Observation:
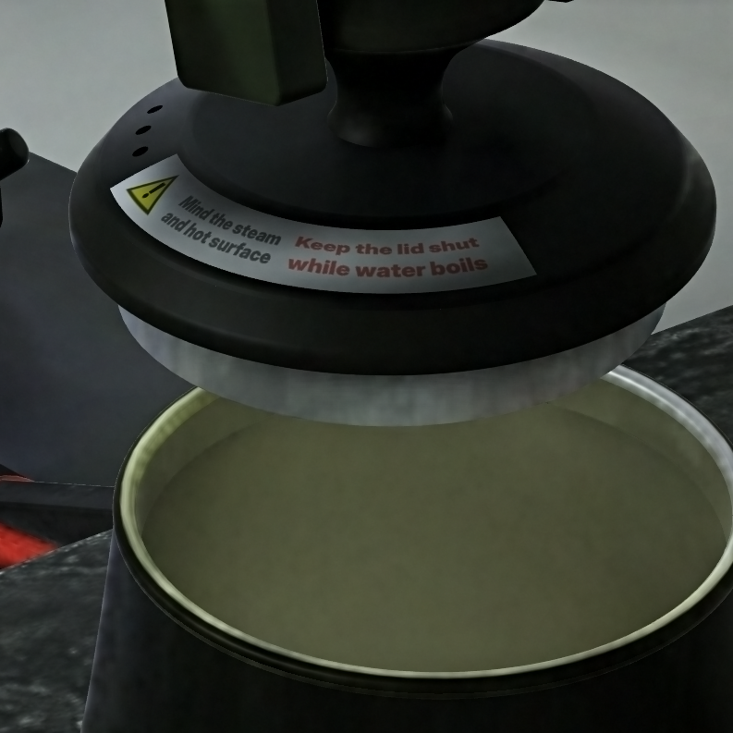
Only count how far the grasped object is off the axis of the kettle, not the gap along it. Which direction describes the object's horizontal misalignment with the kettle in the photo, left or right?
Left

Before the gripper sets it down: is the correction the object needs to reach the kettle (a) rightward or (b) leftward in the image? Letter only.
a

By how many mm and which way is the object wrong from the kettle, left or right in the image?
5 mm left

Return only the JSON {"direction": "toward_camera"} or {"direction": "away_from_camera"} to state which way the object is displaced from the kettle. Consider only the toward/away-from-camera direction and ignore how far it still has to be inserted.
{"direction": "away_from_camera"}

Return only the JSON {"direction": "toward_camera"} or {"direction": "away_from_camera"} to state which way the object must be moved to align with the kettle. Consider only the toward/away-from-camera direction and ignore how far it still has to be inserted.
{"direction": "toward_camera"}

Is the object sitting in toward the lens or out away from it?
out
